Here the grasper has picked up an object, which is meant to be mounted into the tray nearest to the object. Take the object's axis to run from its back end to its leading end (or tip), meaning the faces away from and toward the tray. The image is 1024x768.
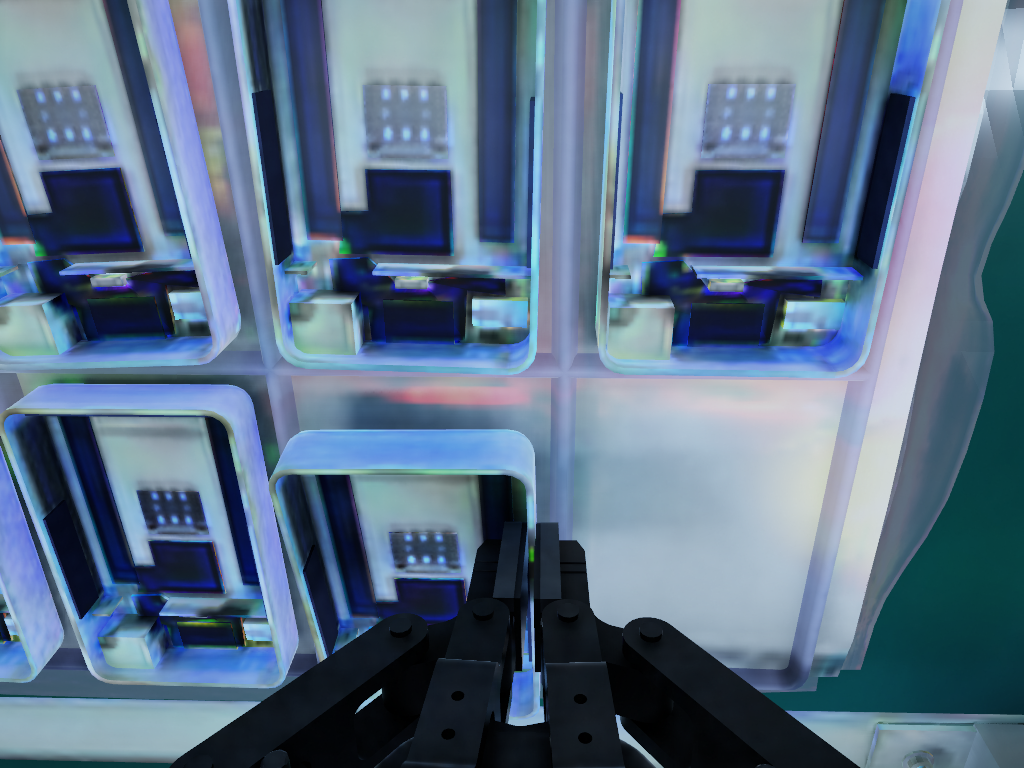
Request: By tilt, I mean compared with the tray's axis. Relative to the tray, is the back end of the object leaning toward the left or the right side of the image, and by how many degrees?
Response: Toward the right side, 2 degrees

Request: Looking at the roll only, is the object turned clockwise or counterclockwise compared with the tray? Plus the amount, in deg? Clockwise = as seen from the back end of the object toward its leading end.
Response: 1° counterclockwise

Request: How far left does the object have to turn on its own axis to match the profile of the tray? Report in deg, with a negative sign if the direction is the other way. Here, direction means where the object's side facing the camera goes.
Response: -1

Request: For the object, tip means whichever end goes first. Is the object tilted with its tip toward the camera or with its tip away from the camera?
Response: It's tilted 7° with its tip toward the camera.

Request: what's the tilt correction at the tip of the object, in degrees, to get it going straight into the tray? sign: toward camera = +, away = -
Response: -7°

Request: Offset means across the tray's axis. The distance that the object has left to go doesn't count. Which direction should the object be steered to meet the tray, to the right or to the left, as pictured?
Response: It should be steered to the left.

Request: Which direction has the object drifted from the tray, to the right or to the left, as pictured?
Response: It has drifted to the right.

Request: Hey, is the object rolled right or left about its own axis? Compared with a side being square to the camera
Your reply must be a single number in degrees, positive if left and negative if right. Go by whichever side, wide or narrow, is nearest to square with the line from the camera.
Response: 13

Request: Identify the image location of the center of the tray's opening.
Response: (429, 543)

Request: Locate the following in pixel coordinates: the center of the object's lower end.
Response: (428, 562)

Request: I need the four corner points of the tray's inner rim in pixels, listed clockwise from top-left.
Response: (275, 374), (560, 377), (554, 680), (326, 673)

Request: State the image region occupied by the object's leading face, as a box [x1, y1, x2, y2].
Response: [288, 426, 538, 668]

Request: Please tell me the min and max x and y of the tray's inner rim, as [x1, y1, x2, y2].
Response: [275, 374, 560, 680]

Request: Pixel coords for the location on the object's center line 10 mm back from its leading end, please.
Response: (423, 587)

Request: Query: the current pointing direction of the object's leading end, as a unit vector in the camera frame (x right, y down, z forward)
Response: [0.05, -0.56, 0.83]

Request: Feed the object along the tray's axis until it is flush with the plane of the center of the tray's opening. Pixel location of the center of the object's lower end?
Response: (432, 544)

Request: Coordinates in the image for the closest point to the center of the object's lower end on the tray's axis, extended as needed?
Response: (425, 561)

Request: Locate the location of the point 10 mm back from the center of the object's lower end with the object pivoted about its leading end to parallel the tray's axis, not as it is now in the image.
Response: (423, 584)

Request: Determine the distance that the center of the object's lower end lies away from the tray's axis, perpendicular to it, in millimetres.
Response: 1.2
